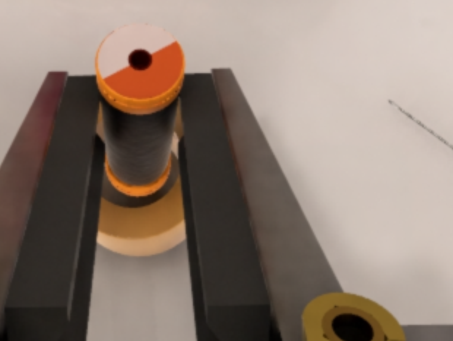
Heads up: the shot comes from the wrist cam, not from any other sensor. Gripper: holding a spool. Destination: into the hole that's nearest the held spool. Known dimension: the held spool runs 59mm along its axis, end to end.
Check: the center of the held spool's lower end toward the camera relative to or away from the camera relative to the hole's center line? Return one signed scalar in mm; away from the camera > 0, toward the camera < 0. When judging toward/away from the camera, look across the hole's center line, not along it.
-3.7
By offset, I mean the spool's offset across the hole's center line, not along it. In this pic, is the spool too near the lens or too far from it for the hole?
Too near
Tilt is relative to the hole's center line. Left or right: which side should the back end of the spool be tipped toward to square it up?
Left
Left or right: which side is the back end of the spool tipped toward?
Right
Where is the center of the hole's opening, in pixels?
(132, 156)
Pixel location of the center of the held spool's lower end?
(137, 164)
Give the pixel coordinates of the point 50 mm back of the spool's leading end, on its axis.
(139, 79)
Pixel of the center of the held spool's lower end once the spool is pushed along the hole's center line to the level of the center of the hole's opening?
(138, 168)
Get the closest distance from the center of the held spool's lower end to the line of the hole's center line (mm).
3.9 mm
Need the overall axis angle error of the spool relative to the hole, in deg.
5.5°
